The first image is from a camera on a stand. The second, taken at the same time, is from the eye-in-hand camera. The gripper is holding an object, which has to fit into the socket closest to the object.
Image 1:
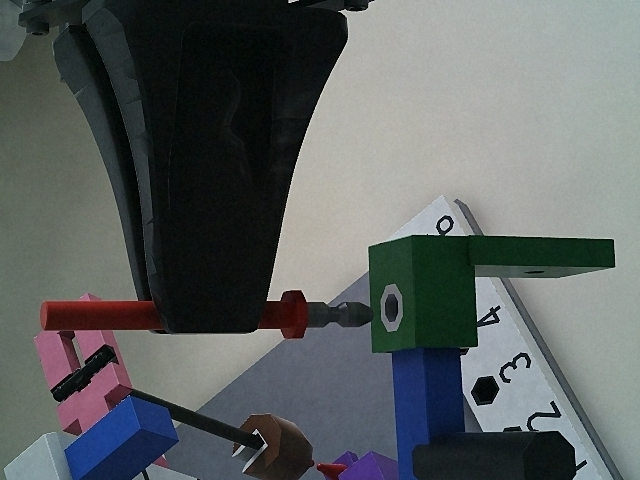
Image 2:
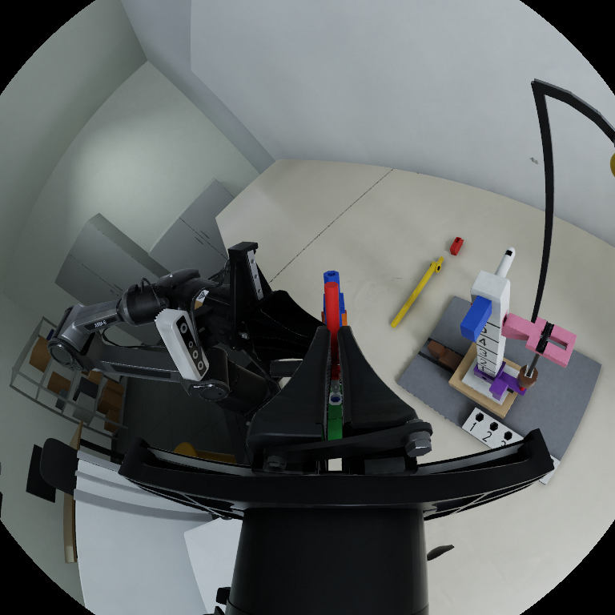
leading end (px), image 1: [371, 314]

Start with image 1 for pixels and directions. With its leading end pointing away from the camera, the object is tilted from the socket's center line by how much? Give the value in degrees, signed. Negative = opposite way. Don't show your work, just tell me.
-0.8
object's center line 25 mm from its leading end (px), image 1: [272, 314]
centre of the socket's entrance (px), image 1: [391, 307]
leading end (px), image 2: [335, 391]
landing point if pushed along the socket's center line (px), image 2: [335, 396]
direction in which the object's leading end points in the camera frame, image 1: [0.91, 0.02, 0.41]
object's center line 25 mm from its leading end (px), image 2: [334, 365]
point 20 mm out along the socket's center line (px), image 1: [314, 307]
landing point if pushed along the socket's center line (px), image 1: [391, 314]
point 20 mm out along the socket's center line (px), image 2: [334, 379]
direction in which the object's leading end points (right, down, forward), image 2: [0.09, 0.82, 0.56]

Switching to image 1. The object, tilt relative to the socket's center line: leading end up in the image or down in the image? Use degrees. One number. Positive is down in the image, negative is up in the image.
-0.5

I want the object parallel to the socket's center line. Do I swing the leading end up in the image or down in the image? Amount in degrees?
0.5° down
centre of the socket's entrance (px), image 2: [335, 398]
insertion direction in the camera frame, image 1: [0.91, 0.03, 0.42]
